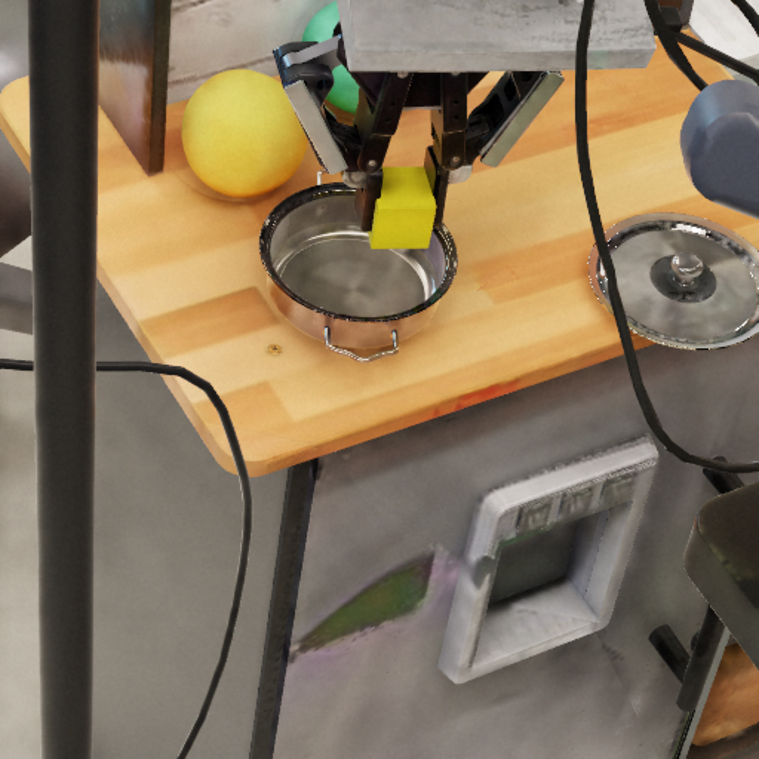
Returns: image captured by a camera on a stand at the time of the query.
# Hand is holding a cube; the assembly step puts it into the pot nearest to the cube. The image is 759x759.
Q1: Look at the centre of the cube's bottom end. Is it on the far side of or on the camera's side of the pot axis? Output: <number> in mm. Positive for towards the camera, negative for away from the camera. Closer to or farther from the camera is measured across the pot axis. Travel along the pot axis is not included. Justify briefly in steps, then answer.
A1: Leading end at [395, 228], pot at [359, 249]
Gap along the axis ≈ 18.8 mm
Pushed straight in, it lands at [391, 255]
Its miss has a component of 0.7 px towards the camera
Scale that way ≈ 1.38 px/mm
Offset = 0.7 / 1.38 = 0.5 mm
So: +0.5
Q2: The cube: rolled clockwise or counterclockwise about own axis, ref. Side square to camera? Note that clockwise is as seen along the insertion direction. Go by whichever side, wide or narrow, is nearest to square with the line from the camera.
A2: Counterclockwise
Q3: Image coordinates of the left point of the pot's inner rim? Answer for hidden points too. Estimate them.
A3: [263, 234]
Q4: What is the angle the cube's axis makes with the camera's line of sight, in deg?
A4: 46°
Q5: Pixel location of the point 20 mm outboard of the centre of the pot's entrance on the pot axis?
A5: [363, 221]
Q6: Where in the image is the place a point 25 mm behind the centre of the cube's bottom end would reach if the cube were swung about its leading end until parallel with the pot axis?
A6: [401, 191]
